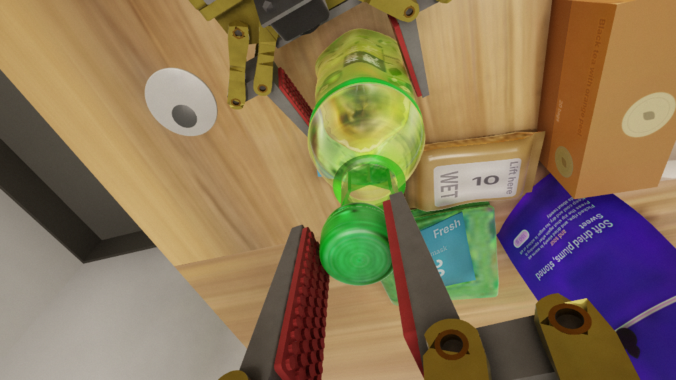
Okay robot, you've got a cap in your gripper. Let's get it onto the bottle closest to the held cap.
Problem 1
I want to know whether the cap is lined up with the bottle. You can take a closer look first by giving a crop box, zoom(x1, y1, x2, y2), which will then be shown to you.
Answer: zoom(300, 160, 430, 290)
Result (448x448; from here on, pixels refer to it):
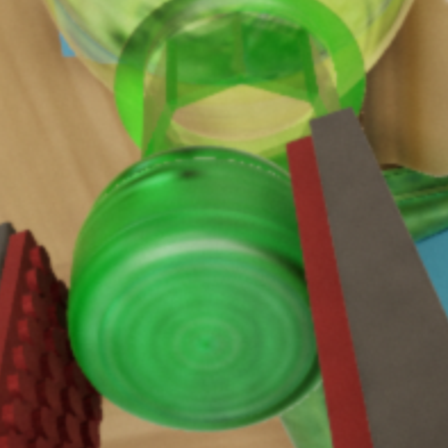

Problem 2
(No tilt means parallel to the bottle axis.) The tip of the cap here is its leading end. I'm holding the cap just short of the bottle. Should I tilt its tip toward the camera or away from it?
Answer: Toward the camera.

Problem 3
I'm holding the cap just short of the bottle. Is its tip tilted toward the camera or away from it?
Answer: Away from the camera.

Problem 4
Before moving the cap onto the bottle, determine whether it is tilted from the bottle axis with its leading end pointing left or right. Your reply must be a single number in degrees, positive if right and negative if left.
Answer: -1.1

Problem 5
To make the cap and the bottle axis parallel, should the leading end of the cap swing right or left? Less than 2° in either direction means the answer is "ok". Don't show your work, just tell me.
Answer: ok

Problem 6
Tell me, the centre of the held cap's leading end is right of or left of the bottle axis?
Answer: Left

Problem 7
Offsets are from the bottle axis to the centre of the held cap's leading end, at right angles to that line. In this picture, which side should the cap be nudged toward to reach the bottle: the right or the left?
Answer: It should be nudged toward the right.

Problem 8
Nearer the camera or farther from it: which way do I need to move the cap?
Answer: Nearer the camera.

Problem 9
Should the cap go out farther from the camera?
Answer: No
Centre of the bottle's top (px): (244, 158)
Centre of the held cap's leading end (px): (201, 244)
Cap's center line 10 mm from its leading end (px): (204, 299)
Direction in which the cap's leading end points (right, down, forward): [0.02, -0.51, 0.86]
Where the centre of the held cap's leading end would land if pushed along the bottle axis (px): (200, 203)
